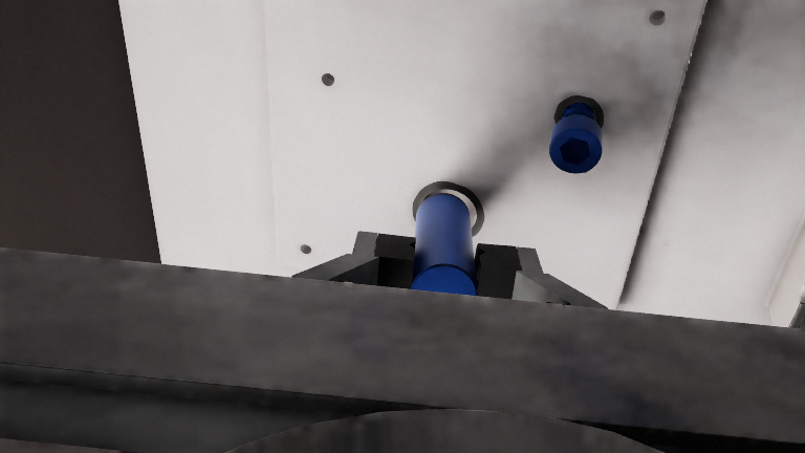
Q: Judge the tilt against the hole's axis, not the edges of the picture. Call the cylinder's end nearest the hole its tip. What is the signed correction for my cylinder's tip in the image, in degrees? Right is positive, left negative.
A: 7°

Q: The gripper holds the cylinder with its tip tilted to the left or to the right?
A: The tip is tilted to the left.

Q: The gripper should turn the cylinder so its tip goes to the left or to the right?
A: So the tip goes to the right.

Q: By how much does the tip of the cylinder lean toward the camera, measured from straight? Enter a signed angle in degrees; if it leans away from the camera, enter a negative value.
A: -15°

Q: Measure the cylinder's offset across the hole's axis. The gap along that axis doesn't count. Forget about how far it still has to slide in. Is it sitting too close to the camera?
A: Yes

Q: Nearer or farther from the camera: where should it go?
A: farther

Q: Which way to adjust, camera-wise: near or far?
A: Far.

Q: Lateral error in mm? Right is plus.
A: -1.1 mm

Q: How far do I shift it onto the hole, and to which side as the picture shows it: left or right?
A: 1.1 mm to the right
